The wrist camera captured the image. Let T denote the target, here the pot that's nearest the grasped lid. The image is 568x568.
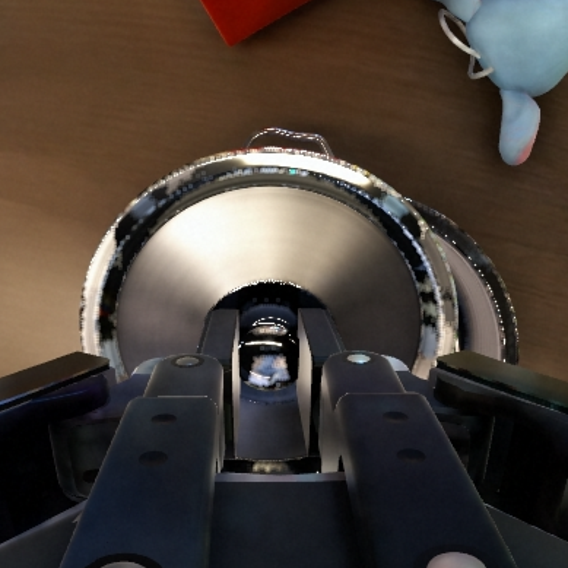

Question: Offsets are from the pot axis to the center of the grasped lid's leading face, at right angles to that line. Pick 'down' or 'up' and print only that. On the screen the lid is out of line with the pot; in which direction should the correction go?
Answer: down
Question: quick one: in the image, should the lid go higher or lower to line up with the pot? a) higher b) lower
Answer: b
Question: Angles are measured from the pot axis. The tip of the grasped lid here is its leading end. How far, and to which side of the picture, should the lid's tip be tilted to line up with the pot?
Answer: 7° to the right
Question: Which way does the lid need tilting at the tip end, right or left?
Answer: Right
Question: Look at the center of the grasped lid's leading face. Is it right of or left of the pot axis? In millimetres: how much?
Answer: left, 22 mm
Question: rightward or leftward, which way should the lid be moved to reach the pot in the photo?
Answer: rightward
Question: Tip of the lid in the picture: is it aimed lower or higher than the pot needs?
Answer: higher
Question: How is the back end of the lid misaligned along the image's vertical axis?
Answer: Tilted down
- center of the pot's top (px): [352, 365]
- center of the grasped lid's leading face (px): [269, 338]
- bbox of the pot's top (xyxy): [182, 188, 519, 521]
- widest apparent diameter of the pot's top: 339 px
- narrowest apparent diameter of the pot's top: 329 px
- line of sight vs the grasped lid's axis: 27°
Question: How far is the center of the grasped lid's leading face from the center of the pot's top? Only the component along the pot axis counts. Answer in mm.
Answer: Unclear from nearly end-on: roughly 10 to 27 mm. A side view would help.
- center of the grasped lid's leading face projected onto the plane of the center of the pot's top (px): [274, 329]
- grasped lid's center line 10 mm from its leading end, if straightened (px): [264, 346]
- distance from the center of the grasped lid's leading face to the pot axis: 25 mm
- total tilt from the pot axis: 18°
